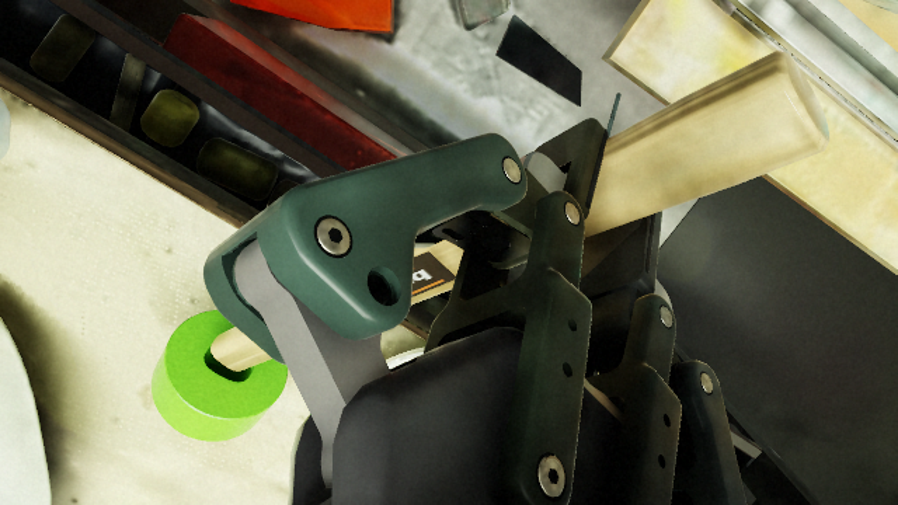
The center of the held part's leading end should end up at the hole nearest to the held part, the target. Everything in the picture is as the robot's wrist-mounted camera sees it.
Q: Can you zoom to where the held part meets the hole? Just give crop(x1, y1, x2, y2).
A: crop(140, 290, 290, 440)
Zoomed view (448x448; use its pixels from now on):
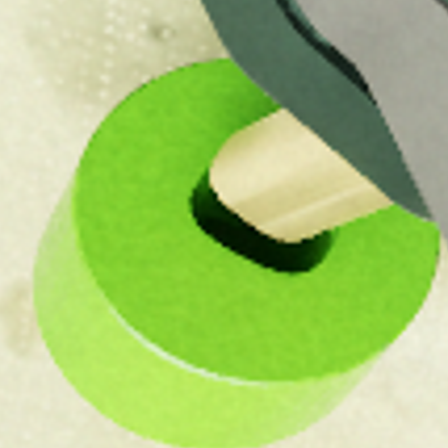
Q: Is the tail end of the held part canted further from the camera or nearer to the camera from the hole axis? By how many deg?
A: nearer, 10 degrees
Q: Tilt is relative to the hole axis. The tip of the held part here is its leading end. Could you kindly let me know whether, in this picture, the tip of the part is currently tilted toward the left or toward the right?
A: The tip is tilted toward the left.
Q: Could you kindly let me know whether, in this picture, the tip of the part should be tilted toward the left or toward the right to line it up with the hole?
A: The tip should be tilted toward the right.
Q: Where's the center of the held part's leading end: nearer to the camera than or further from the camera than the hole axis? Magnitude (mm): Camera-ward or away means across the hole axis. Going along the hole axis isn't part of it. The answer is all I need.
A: further, 1.7 mm
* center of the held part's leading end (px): x=271, y=185
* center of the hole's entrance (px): x=266, y=212
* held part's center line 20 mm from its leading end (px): x=322, y=162
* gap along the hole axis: 5.5 mm
